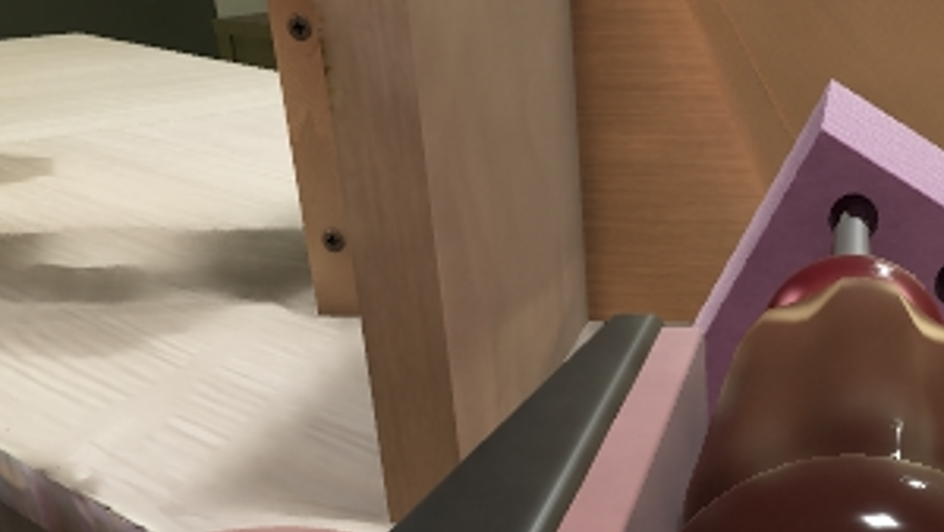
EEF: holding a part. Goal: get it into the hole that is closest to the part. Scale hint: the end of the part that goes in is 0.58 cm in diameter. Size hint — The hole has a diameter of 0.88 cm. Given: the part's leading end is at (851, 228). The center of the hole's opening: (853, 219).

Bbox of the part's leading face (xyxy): [832, 209, 869, 247]
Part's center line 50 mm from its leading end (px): (851, 274)
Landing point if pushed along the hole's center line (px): (852, 208)
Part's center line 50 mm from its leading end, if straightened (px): (844, 314)
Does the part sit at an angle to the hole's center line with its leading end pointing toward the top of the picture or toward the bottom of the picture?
Down
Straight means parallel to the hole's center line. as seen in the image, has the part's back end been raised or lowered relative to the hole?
it's been raised.
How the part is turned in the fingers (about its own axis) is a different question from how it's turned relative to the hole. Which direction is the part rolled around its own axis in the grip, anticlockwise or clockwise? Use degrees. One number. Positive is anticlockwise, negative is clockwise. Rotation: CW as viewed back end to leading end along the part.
-22
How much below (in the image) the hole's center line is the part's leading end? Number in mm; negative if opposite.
-1.9
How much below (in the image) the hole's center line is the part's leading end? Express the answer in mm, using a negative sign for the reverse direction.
-1.9
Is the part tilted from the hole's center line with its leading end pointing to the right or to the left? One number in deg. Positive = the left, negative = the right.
1
